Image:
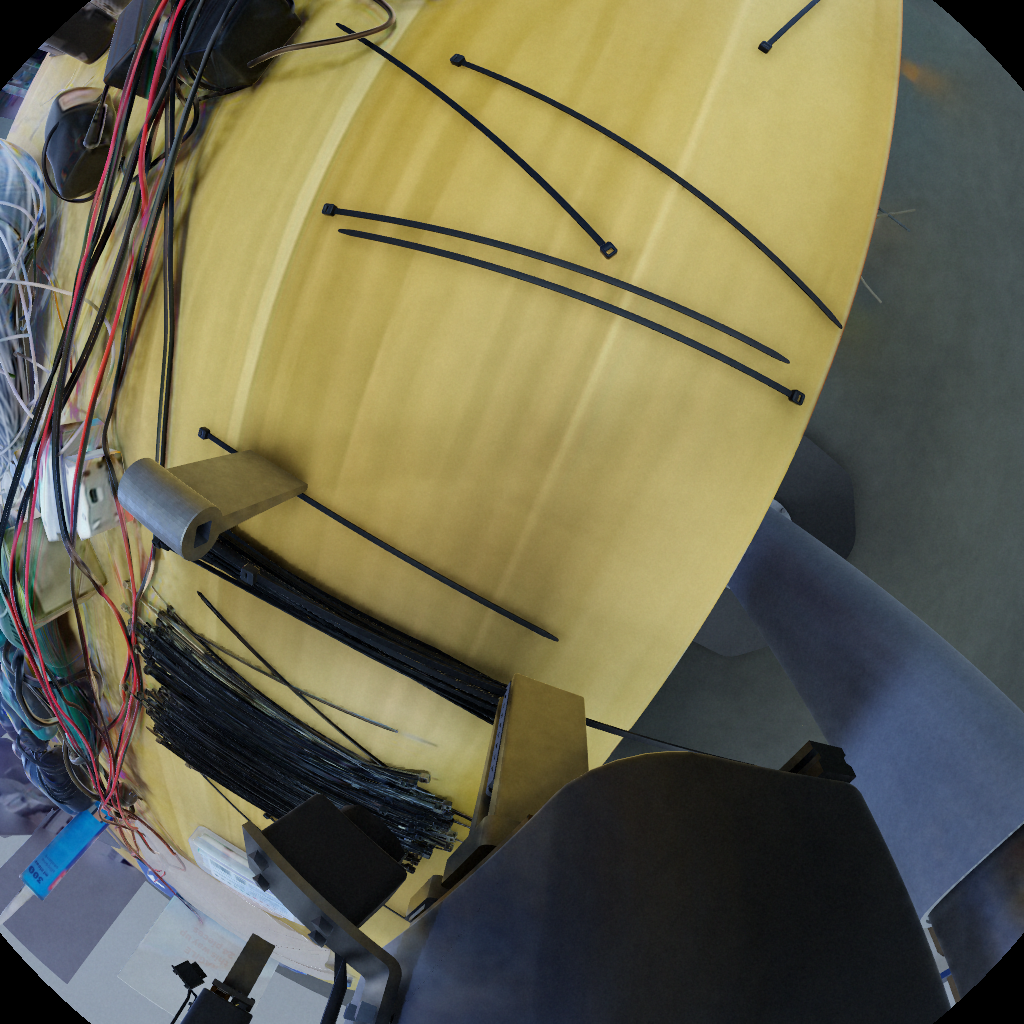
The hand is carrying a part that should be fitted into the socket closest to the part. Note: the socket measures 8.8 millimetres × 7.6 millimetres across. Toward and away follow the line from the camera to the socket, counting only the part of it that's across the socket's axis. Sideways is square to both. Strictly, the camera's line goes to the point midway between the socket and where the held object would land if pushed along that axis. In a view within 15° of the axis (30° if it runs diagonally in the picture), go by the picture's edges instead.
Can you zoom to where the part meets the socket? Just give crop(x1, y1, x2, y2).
crop(160, 510, 290, 640)
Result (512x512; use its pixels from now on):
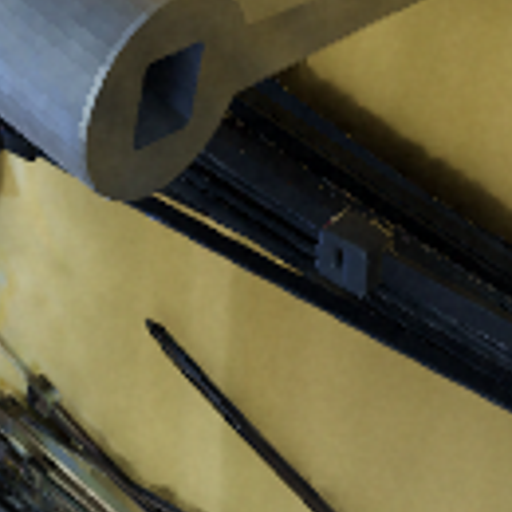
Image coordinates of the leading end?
(329, 238)
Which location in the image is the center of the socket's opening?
(168, 95)
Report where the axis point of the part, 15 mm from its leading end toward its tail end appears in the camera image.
(473, 319)
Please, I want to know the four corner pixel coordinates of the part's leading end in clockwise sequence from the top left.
(317, 225), (344, 203), (340, 251), (314, 273)
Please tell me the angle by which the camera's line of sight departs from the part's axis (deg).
64°
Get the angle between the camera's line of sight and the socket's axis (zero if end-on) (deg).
58°
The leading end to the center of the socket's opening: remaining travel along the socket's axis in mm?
17.8 mm
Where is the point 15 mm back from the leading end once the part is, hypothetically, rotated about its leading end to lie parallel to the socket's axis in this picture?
(467, 332)
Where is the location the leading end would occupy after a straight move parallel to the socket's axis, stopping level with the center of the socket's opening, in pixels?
(182, 132)
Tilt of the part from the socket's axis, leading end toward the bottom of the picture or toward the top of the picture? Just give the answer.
Down
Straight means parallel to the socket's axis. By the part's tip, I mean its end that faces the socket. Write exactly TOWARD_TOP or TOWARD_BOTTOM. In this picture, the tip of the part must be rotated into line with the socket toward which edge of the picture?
TOWARD_TOP
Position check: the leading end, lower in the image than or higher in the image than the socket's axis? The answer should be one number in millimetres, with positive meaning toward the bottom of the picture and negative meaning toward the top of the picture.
1.8
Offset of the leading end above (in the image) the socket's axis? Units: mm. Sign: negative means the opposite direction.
-1.8
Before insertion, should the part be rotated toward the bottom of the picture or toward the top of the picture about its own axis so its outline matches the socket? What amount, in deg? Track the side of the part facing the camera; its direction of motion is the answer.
Hard to tell from this view: somewhere between 27° up and 3° down. I'd look again from closer, or from another side.
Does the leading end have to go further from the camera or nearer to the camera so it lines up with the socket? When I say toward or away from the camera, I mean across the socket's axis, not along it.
Nearer
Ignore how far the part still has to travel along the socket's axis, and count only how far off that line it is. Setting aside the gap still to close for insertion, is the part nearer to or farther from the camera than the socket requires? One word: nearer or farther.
farther
